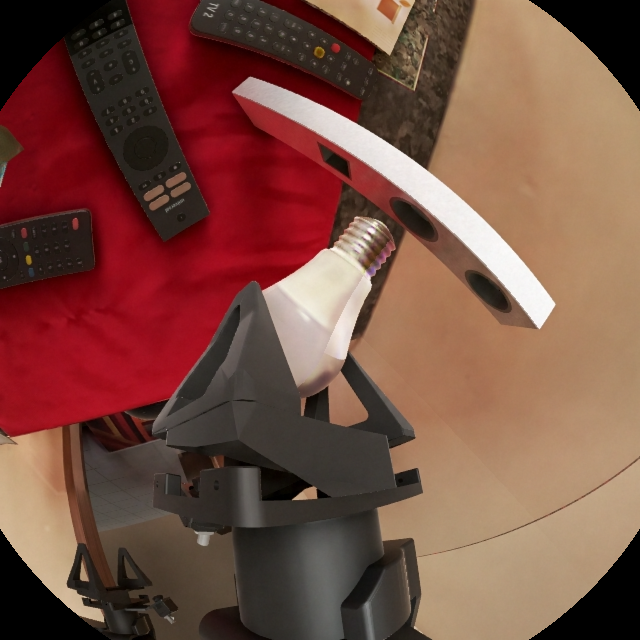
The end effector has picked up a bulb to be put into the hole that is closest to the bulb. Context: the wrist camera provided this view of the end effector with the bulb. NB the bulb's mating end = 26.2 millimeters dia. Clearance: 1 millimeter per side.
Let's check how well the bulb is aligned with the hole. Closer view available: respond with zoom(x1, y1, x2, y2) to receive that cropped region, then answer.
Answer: zoom(240, 90, 500, 350)
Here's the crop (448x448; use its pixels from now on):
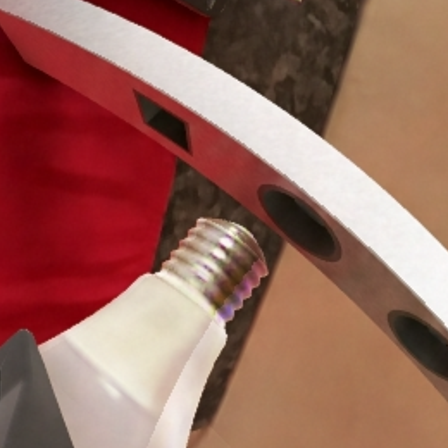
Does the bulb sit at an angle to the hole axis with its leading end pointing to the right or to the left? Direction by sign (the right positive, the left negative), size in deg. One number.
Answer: -4
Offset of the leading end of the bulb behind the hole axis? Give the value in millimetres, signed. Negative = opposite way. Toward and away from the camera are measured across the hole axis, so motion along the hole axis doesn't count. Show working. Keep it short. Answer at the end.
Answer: Leading end at [243, 232], hole at [298, 223]
Gap along the axis ≈ 14.9 mm
Pushed straight in, it lands at [274, 199]
Its miss has a component of 2.1 px toward the viewer
Scale that way ≈ 1.15 px/mm
Offset = 2.1 / 1.15 = 1.8 mm
So: -1.8
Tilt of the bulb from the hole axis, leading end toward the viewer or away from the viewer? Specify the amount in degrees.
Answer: 0 deg
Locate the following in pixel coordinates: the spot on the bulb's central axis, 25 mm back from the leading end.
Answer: [193, 296]
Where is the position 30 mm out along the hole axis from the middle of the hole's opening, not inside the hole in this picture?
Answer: [236, 292]
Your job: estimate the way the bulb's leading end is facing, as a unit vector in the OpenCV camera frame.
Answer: [0.61, -0.78, -0.14]
